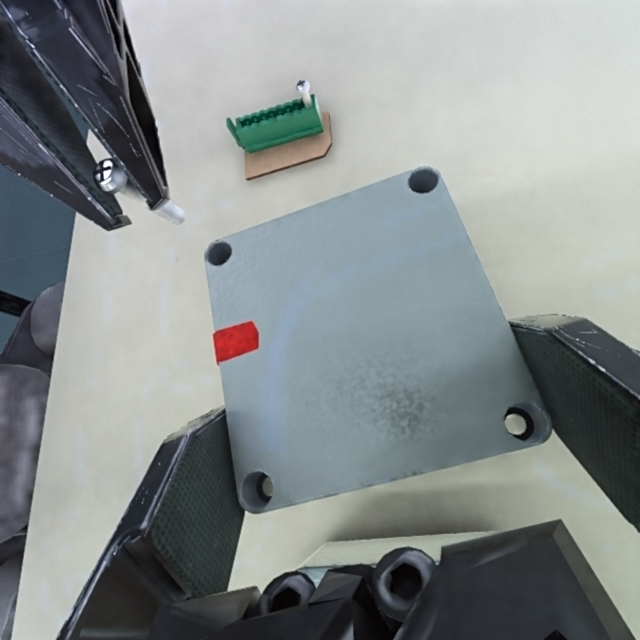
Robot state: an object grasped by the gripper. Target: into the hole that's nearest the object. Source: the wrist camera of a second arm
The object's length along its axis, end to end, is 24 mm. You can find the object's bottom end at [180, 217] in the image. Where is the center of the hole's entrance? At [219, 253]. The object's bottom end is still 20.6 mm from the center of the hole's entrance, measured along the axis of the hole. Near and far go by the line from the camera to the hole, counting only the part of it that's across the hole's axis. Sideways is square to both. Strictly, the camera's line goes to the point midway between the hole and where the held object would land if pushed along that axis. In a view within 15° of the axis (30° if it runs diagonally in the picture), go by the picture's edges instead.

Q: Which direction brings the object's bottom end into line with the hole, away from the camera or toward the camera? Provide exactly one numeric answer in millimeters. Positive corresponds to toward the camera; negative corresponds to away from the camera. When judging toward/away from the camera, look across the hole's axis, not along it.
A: -0.5
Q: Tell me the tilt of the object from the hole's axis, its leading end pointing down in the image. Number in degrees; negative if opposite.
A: -8.2
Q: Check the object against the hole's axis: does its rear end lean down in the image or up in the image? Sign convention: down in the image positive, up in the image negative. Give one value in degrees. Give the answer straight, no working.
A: +8.2
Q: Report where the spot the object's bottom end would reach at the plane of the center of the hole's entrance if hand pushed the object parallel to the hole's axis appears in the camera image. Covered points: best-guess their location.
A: [220, 254]
